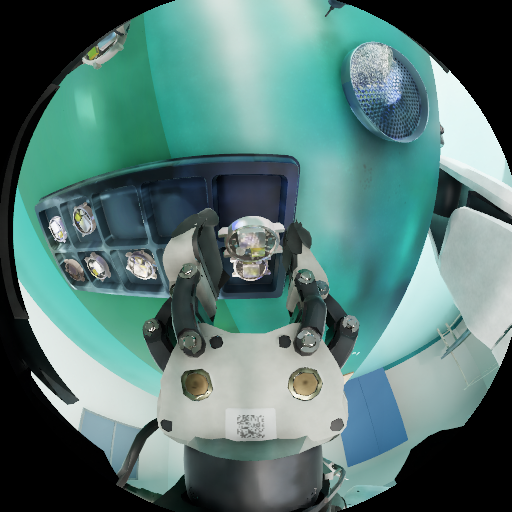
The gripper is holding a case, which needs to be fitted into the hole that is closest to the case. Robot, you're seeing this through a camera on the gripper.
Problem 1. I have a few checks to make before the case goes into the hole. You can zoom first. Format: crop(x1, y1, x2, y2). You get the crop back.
crop(200, 150, 340, 290)
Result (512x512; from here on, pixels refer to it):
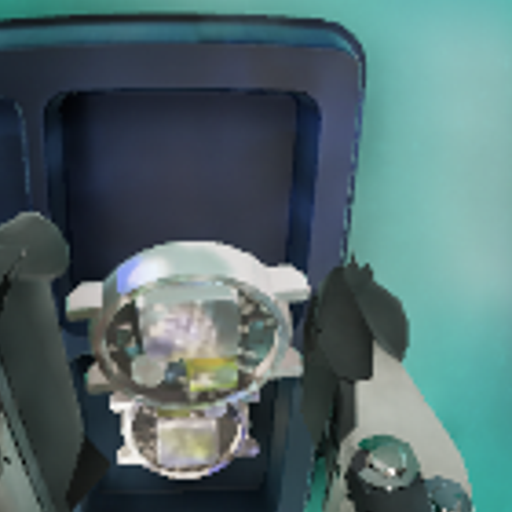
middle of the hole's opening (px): [181, 220]
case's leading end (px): [188, 312]
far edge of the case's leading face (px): [195, 374]
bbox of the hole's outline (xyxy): [43, 93, 321, 338]
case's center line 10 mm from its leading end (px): [191, 349]
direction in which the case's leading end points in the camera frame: [-0.07, -0.76, 0.65]
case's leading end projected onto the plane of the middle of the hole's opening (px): [182, 239]
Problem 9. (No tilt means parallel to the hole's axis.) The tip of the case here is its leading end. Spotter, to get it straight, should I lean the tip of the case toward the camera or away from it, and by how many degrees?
Away from the camera, 15°
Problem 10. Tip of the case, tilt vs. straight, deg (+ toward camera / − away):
15°
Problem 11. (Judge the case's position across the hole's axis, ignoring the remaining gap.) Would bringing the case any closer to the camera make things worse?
No
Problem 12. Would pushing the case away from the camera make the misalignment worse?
Yes
